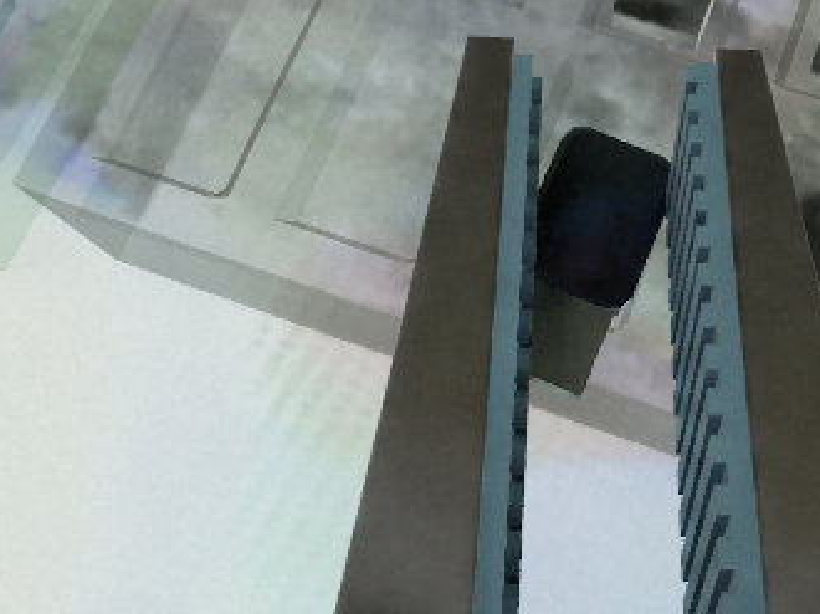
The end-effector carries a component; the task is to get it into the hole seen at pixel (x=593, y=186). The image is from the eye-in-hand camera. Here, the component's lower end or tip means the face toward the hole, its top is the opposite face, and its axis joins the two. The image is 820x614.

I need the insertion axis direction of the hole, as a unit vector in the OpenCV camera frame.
[0.03, 0.35, 0.94]
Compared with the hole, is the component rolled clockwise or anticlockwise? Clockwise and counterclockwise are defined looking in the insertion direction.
Clockwise
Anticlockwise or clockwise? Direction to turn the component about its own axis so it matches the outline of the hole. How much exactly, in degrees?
Anticlockwise, 2°
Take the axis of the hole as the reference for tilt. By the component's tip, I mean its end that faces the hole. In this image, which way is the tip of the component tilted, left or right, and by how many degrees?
Left, 3 degrees
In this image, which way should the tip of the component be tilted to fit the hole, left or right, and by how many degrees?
Right, 3 degrees
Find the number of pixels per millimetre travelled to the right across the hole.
7.9
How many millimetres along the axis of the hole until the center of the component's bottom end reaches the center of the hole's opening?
7.7 mm
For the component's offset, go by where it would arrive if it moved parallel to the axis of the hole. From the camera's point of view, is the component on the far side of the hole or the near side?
The near side
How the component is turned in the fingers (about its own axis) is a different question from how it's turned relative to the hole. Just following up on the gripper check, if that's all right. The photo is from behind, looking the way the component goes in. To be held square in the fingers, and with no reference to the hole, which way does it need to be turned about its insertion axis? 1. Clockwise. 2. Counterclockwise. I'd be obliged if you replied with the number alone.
2
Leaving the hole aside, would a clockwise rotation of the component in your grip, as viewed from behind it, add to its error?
Yes
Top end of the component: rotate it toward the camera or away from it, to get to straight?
Away
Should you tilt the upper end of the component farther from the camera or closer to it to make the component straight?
farther
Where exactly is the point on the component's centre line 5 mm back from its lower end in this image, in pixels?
(579,257)
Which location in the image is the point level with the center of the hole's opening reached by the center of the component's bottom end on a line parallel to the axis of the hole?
(580,284)
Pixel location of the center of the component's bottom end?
(578,267)
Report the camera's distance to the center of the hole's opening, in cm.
15.5 cm
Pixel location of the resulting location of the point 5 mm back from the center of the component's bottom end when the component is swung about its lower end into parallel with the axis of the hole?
(576,254)
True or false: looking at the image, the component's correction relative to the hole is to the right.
True
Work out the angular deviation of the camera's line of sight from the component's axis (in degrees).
12°
